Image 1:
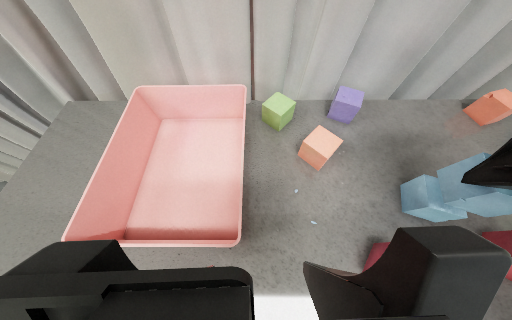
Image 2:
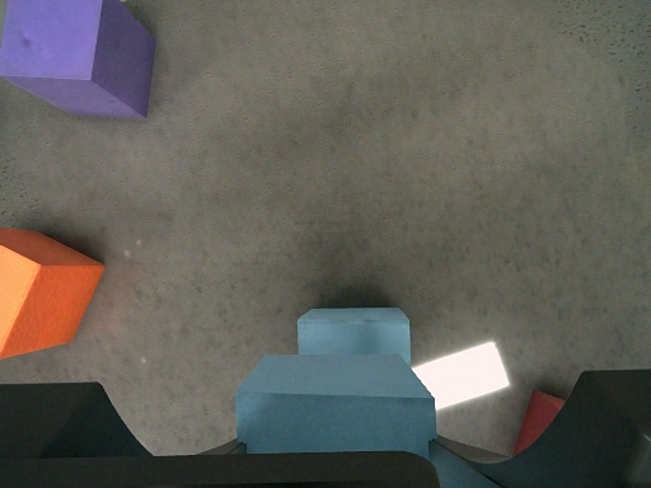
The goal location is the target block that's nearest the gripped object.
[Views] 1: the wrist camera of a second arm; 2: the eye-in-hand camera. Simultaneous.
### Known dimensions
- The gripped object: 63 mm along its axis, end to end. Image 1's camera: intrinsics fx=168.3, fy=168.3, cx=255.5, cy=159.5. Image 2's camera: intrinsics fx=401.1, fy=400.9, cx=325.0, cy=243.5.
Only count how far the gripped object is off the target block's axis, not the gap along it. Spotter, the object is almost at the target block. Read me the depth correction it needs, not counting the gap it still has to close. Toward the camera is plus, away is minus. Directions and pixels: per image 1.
-12.2 mm
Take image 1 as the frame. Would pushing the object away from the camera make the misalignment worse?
No
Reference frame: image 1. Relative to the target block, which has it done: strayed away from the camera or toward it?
toward
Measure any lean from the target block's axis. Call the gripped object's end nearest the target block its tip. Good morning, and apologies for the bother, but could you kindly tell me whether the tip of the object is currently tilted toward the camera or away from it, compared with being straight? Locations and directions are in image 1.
Toward
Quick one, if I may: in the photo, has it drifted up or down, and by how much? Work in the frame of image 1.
Down, 2.9 mm
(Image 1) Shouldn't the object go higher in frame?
Yes
